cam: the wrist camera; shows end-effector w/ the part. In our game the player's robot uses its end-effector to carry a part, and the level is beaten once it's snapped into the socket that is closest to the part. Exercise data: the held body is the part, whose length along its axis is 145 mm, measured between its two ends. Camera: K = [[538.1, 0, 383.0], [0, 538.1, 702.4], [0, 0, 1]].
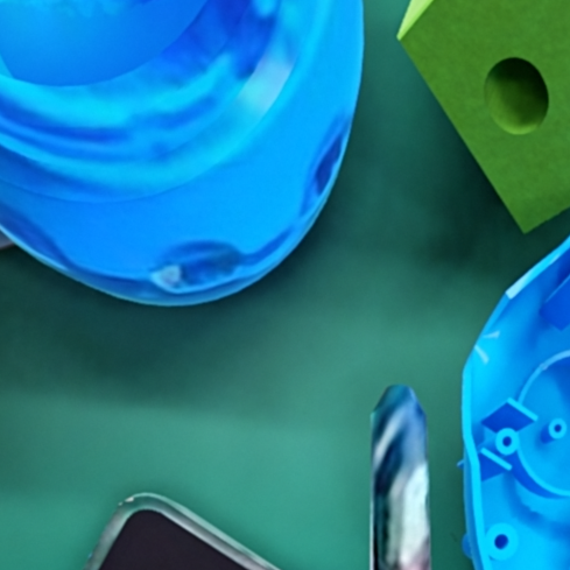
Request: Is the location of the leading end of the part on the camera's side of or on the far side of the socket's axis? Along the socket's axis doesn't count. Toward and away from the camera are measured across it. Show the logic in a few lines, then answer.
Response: Leading end at [398, 390], socket at [516, 97]
Gap along the axis ≈ 74.4 mm
Pushed straight in, it lands at [515, 84]
Its miss has a component of 11.4 px towards the camera
Scale that way ≈ 5.25 px/mm
Offset = 11.4 / 5.25 = 2.2 mm
=> camera's side
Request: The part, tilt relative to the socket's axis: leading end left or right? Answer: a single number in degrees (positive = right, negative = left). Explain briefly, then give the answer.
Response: Leading end at [398, 390]
30 mm back along its center line: [400, 528]
If it were straight, that would be at [350, 519]
The difference has a component of 49.7 px right
At about 4.72 px/mm, that's 49.7 / 4.72 = 10.5 mm
Its back end leans asin(10.5 / 30) = 20° that way, so its leading end points left
=> -20
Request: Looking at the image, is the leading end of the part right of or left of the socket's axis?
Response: left
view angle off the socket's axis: 39 degrees
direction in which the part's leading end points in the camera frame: [-0.01, -1.00, 0.04]
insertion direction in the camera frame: [0.35, -0.94, 0.04]
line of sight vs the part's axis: 58 degrees
